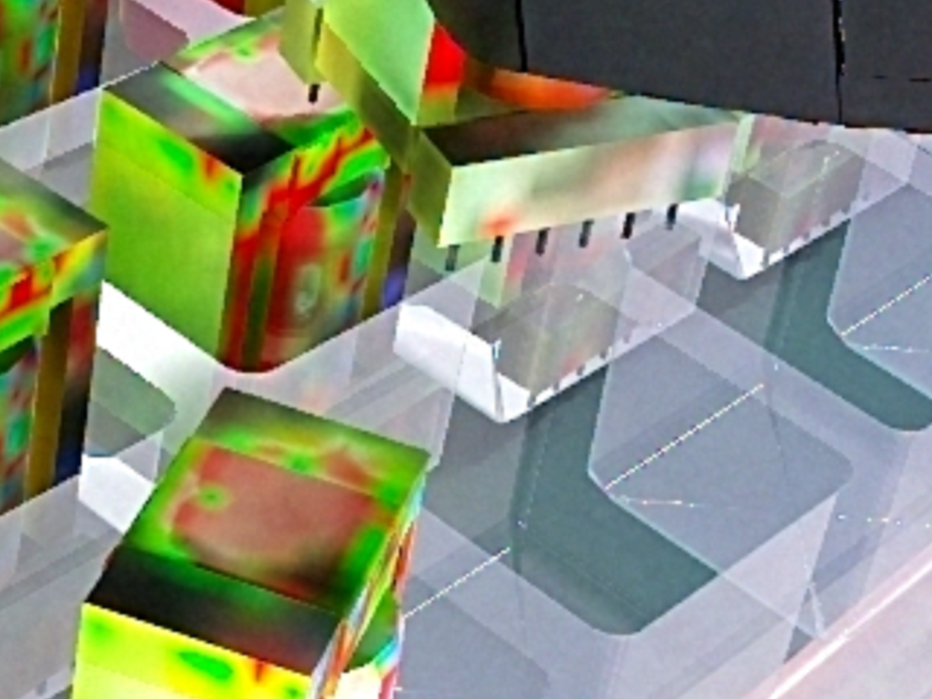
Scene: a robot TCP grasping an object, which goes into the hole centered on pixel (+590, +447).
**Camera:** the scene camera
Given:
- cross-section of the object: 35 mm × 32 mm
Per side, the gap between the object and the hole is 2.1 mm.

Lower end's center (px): (487, 164)
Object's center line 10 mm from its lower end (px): (504, 80)
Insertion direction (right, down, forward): [-0.18, 0.83, 0.53]
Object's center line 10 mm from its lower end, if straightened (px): (503, 81)
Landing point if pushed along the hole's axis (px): (454, 326)
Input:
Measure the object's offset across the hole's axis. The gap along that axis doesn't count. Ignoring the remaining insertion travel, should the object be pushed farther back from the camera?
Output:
No.
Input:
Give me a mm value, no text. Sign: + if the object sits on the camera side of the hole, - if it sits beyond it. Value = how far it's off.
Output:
-15.0
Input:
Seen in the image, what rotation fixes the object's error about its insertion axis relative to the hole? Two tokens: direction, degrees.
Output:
anticlockwise 20
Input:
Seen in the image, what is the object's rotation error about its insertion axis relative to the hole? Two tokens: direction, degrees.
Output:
clockwise 20
